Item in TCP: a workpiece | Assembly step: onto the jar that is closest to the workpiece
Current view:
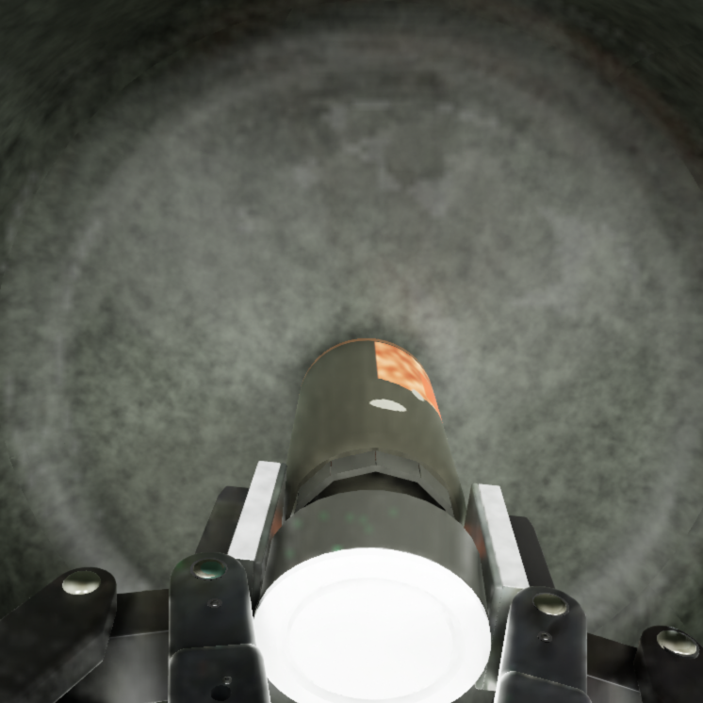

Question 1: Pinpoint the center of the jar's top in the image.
(373, 544)
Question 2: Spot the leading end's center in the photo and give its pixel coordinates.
(372, 575)
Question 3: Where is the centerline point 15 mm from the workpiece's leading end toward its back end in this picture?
(370, 638)
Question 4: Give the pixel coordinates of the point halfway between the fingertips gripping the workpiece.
(374, 510)
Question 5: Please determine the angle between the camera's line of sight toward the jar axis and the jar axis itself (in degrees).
32°
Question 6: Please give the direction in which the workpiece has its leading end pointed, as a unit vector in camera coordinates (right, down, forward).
[0.03, -0.48, 0.87]
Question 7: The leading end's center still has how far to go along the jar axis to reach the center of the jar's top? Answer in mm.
10.3 mm
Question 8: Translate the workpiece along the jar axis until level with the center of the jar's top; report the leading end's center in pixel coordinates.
(371, 545)
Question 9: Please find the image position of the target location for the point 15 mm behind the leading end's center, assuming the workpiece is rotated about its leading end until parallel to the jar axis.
(375, 625)
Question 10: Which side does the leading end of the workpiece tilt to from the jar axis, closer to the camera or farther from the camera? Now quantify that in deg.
closer, 11°
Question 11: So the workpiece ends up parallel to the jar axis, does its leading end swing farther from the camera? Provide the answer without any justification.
yes
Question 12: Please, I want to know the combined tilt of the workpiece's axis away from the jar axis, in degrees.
11°
